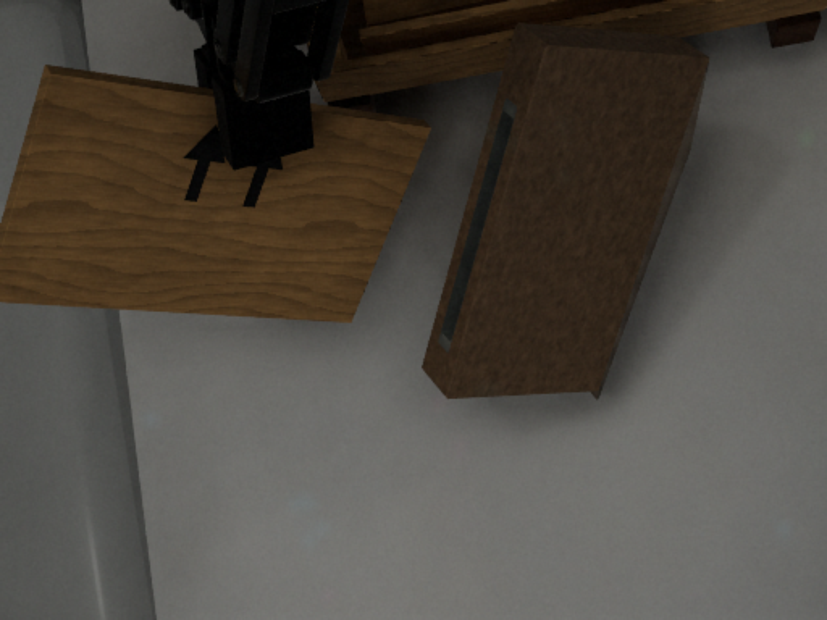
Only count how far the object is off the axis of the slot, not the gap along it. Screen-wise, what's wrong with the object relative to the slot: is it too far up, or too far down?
It's too far up on the screen.
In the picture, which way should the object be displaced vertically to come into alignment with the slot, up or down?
Down
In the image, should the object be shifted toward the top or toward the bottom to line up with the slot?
Toward the bottom
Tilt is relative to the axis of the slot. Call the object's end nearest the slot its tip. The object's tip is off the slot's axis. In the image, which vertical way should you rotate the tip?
Up
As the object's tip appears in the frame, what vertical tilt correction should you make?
Tip tilted up
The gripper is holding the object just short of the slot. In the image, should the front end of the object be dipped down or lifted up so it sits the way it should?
up
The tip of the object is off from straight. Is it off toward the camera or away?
away
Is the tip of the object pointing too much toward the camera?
No
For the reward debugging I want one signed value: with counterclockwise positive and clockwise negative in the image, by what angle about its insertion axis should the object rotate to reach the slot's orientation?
4.9°
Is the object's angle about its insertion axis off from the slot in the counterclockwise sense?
No.
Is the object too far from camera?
Yes
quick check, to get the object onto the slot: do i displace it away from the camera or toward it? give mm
toward the camera, 30.2 mm
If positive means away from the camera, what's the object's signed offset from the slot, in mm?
+30.2 mm
